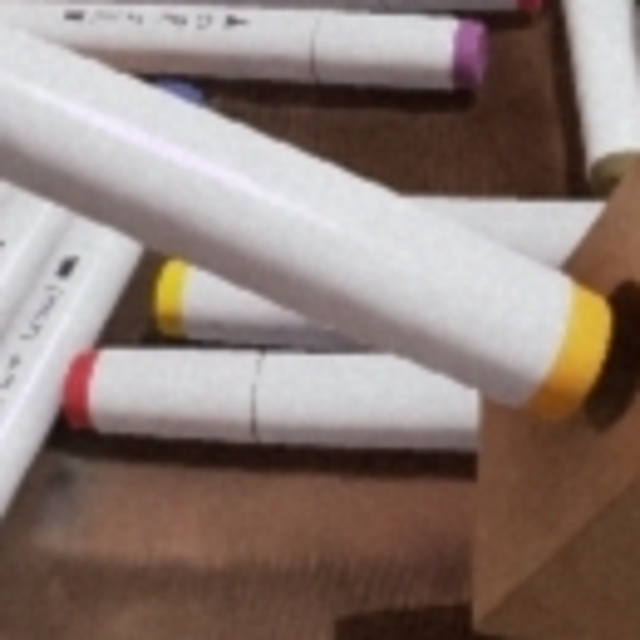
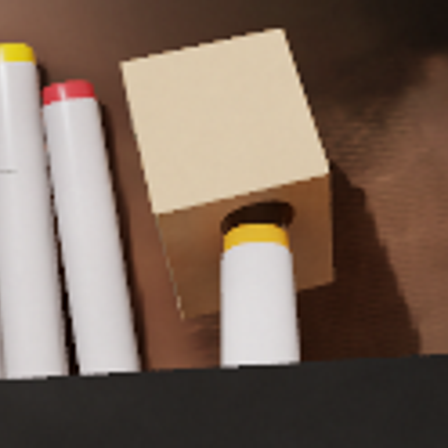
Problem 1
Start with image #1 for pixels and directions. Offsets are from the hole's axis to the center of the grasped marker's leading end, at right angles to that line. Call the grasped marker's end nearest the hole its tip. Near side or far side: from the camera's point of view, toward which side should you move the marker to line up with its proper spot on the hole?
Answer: Near side
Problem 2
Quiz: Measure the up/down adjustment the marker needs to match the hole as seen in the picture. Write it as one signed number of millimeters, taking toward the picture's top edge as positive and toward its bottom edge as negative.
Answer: +1.5 mm
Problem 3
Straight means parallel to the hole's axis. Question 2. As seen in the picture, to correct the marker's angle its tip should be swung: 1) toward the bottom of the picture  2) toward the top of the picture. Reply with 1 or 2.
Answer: 2
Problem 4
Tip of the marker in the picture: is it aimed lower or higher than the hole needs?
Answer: lower
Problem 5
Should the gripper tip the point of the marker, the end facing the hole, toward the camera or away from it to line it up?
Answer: Away from it
